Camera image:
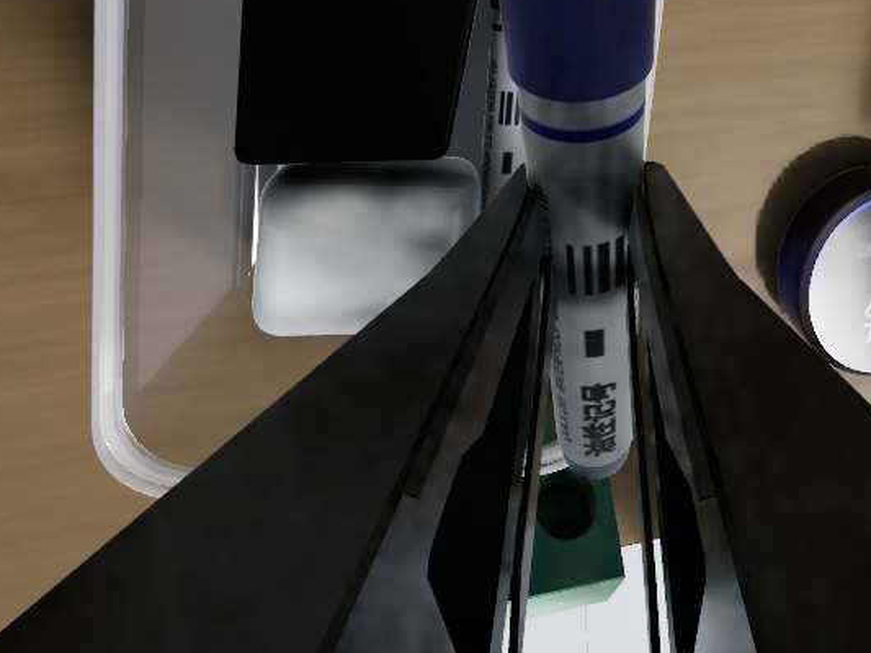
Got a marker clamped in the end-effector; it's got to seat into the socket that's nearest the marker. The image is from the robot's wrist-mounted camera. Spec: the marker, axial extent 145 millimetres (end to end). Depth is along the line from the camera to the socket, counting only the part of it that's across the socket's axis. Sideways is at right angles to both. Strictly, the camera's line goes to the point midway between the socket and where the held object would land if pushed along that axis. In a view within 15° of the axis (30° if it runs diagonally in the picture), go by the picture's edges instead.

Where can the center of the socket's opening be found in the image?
[566, 503]

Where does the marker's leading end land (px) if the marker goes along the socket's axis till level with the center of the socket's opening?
[563, 517]

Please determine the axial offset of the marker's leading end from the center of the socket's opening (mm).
53 mm

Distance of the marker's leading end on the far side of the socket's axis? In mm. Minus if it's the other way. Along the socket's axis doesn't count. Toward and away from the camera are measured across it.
-3

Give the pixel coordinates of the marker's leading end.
[596, 445]

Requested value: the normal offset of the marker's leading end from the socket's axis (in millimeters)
3 mm
